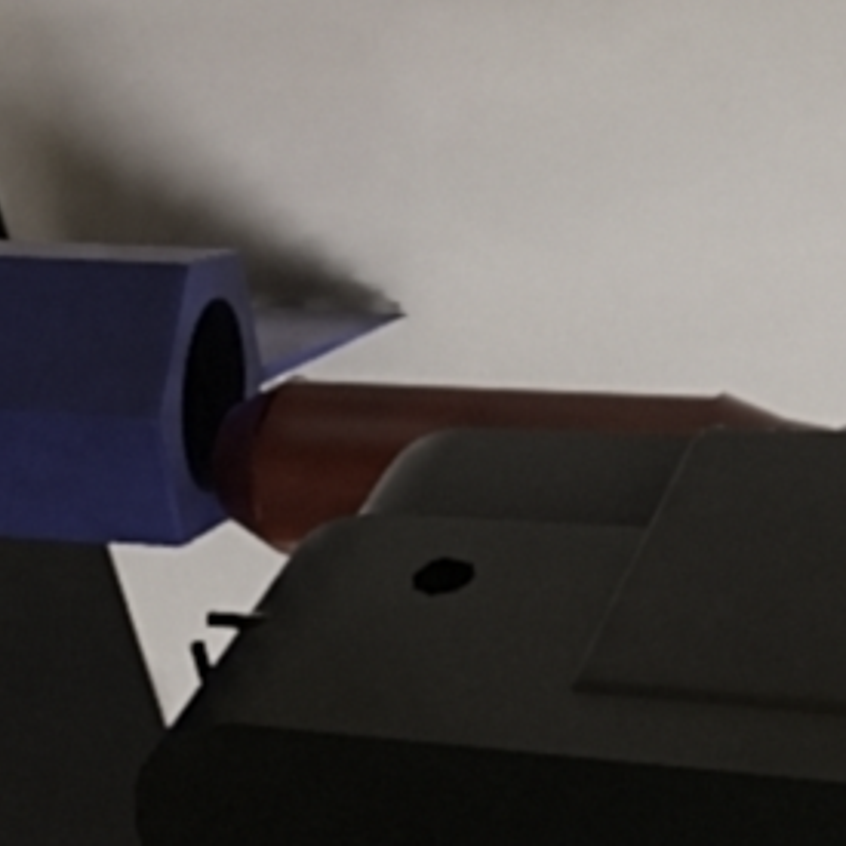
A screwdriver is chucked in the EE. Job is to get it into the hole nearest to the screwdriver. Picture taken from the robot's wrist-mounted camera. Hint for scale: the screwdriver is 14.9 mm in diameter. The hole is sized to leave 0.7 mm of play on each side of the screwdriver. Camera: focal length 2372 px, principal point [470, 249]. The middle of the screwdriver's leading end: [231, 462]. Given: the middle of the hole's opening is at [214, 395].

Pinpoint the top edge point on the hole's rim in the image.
[221, 297]

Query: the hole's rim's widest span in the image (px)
198 px

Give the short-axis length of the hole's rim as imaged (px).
64 px

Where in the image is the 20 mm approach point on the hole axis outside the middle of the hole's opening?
[448, 408]

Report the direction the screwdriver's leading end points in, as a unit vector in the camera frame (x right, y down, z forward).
[-0.92, -0.01, 0.40]

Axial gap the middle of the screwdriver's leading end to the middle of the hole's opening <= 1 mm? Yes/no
yes

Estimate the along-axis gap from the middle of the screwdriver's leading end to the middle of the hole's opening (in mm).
1 mm

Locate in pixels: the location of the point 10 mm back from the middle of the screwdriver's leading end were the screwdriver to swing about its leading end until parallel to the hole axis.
[345, 469]

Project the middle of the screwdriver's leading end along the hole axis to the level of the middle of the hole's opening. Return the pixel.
[220, 461]

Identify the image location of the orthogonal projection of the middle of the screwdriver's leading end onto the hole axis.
[225, 395]

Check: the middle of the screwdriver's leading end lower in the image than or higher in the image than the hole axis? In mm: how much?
lower, 5 mm

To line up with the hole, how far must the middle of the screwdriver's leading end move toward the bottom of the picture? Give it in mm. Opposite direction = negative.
-5

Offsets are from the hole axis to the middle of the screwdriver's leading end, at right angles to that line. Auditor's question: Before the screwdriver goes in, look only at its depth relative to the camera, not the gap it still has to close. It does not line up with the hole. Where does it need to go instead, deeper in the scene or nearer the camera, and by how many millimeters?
Nearer the camera, 3 mm

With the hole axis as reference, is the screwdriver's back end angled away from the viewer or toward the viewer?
toward

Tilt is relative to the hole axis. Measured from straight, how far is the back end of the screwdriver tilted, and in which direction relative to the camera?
11°, toward the camera

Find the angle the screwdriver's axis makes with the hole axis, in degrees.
11 degrees
